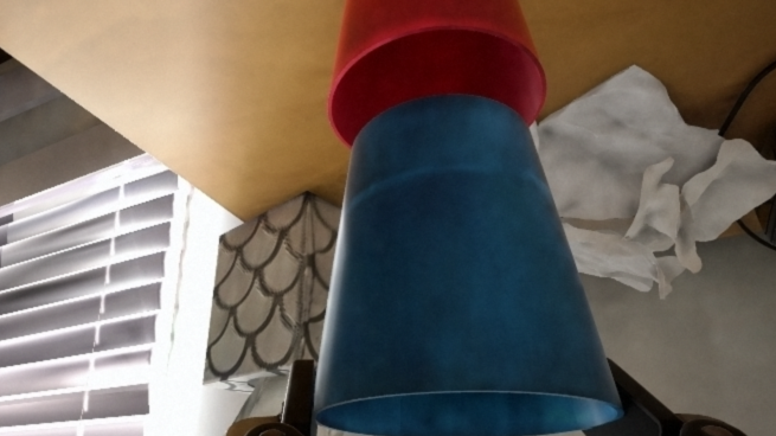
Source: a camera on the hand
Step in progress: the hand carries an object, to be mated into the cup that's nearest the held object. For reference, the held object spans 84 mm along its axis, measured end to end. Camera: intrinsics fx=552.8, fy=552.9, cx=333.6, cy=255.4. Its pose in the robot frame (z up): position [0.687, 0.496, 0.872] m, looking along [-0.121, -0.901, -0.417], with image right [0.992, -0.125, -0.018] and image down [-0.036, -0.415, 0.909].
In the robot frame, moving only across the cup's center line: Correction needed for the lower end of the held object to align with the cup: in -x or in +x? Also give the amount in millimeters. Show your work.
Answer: Move right ≈ -0.6 mm, along [1.00, 0.08, 0.00]
Move away from the camera ≈ 11.5 mm, along [0.08, -1.00, 0.00]
x: -0.6 × 1.0 + 11.5 × 0.08 = 0.3 mm
=> +x, 0.3 mm
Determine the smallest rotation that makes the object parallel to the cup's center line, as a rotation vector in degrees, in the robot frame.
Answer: [1, 0, 0]
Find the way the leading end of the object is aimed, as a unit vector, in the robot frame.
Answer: [0.00, -0.01, -1.00]
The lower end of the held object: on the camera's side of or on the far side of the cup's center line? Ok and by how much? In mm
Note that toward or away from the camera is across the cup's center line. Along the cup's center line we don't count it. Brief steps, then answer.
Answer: Leading end at (438, 153), cup at (433, 109)
Gap along the axis ≈ 26.8 mm
Pushed straight in, it lands at (434, 88)
Its miss has a component of 21.7 px towards the camera
Scale that way ≈ 1.89 px/mm
Offset = 21.7 / 1.89 = 11.5 mm
=> Camera's side, 11.5 mm
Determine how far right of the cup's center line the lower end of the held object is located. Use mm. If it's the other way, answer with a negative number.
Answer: +0.6
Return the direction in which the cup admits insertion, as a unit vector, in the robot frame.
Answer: [0.00, 0.00, -1.00]
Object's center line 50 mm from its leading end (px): (449, 299)
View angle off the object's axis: 55°
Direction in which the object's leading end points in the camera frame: [0.02, -0.90, 0.43]
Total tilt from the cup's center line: 1°
